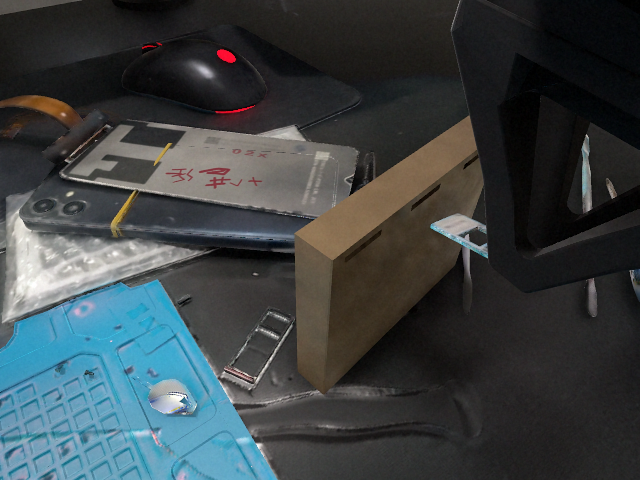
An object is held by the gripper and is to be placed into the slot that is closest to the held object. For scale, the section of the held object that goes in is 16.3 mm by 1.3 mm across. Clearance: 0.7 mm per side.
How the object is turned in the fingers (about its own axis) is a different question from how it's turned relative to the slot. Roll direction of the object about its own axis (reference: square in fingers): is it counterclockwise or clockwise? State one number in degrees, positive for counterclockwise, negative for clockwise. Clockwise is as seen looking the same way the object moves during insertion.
-12
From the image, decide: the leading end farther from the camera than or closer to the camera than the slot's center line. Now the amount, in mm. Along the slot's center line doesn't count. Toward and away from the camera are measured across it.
farther, 8.2 mm
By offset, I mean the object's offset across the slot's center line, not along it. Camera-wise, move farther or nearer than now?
Nearer
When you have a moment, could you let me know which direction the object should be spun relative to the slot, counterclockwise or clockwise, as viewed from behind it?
Counterclockwise
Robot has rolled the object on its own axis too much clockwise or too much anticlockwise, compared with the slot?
clockwise
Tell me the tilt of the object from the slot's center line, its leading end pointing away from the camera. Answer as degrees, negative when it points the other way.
+14
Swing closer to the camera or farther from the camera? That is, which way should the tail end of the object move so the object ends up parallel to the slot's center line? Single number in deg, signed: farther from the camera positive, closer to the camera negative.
+14
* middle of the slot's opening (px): (426, 196)
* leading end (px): (443, 219)
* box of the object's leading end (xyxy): [428, 212, 458, 226]
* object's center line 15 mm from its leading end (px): (479, 237)
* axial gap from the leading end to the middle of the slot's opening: 6.9 mm
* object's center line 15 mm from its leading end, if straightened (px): (481, 240)
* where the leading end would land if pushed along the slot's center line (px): (427, 210)
